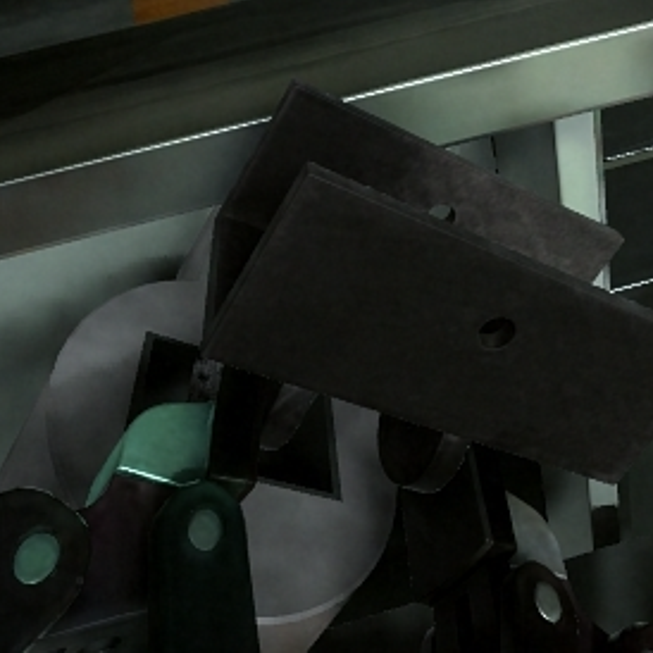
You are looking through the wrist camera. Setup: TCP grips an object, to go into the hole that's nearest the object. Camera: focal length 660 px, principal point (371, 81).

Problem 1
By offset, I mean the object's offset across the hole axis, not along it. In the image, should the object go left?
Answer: Yes
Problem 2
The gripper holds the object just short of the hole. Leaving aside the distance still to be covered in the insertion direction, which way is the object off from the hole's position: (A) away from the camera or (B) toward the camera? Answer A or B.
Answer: B
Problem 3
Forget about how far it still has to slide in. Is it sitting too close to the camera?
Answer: Yes
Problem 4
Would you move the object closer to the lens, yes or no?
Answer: No
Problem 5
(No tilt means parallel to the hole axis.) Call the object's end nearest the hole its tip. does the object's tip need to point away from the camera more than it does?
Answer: yes
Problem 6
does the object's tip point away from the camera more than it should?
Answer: no
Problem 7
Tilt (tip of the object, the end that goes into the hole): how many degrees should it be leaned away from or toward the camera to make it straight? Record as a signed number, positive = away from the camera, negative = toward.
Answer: 3°
